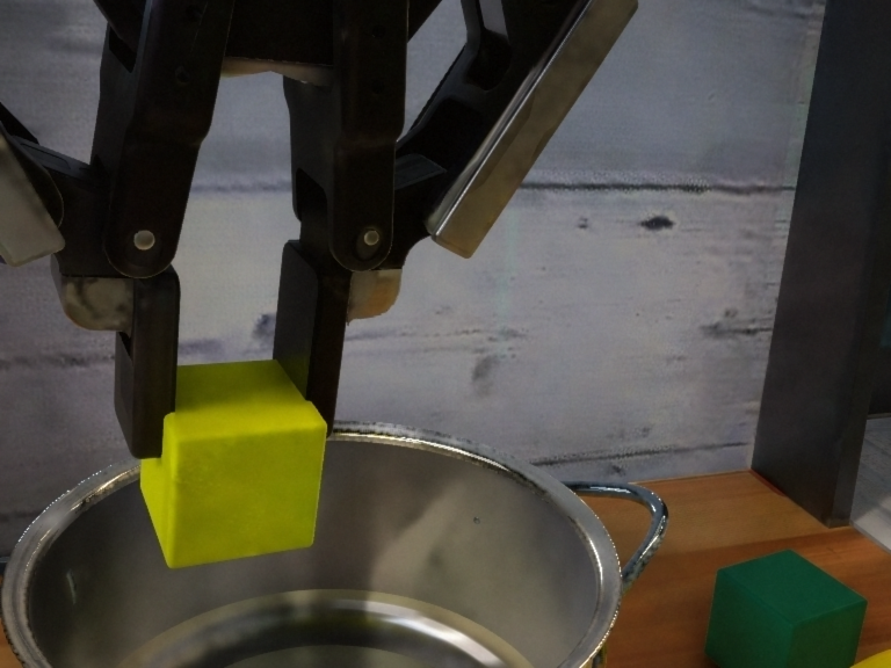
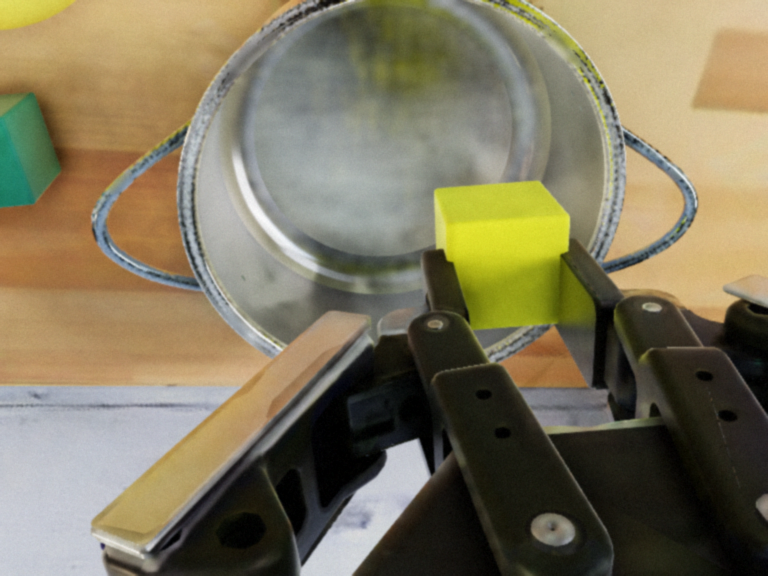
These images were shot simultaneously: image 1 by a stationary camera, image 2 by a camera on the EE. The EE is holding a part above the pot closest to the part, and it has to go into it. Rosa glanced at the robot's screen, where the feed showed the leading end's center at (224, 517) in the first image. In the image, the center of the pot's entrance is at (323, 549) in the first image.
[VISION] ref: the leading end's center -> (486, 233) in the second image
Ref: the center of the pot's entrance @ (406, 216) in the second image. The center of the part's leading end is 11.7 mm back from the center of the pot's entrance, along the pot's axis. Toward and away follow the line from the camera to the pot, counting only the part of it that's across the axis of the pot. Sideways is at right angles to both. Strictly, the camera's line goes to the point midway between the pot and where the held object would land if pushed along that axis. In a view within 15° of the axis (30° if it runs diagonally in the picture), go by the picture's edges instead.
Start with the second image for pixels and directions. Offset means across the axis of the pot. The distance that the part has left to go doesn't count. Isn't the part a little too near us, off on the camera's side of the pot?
No

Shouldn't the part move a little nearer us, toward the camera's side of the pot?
Yes

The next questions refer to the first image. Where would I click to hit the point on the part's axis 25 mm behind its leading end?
(232, 412)

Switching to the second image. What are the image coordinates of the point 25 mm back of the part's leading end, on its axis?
(504, 269)

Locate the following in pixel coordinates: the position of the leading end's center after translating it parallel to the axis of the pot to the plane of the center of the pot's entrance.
(477, 215)

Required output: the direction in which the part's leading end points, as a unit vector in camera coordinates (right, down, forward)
[-0.03, -0.44, 0.90]

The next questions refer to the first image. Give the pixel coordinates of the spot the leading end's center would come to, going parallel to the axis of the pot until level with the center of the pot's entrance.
(226, 565)

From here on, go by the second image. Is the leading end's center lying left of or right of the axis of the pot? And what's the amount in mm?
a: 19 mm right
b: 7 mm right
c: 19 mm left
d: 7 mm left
a

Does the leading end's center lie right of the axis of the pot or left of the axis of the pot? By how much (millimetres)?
Right, 19 mm

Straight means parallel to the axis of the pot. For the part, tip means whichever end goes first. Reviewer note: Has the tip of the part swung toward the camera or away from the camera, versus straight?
The tip has swung 8° away from the camera.

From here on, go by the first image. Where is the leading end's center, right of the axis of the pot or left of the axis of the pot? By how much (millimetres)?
Left, 21 mm
